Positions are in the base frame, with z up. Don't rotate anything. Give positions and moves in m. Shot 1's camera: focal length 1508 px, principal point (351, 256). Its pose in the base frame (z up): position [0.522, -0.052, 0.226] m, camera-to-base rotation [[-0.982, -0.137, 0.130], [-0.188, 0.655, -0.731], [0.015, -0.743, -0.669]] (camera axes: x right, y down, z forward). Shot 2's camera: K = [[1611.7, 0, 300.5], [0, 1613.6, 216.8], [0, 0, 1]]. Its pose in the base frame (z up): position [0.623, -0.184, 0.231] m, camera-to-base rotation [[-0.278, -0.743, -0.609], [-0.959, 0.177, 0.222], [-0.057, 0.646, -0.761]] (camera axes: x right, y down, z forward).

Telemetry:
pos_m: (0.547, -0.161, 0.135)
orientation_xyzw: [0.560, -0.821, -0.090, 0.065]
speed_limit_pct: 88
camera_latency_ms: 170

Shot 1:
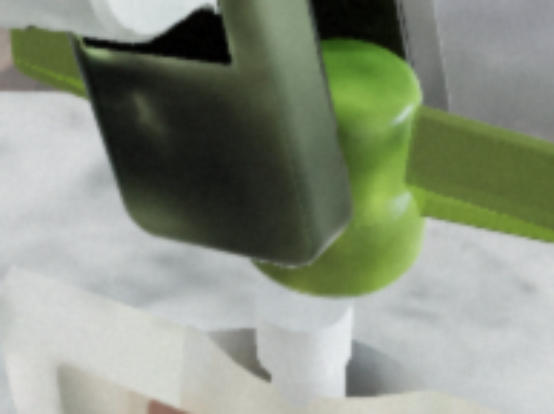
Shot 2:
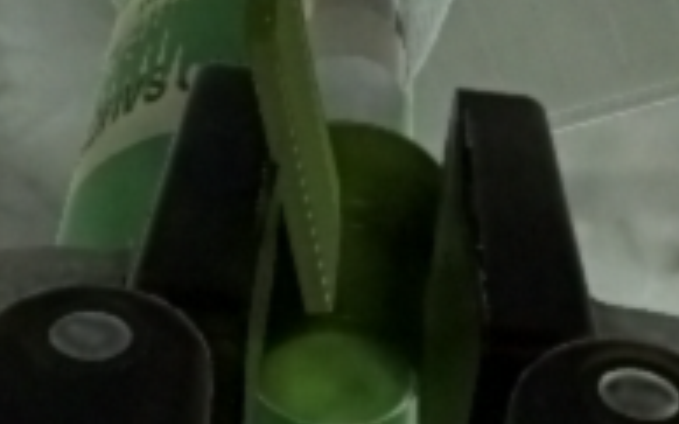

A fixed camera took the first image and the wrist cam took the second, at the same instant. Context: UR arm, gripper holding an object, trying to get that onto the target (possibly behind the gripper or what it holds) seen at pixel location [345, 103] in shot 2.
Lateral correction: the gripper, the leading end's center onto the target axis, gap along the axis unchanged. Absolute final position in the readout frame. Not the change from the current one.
(0.549, -0.161, 0.135)
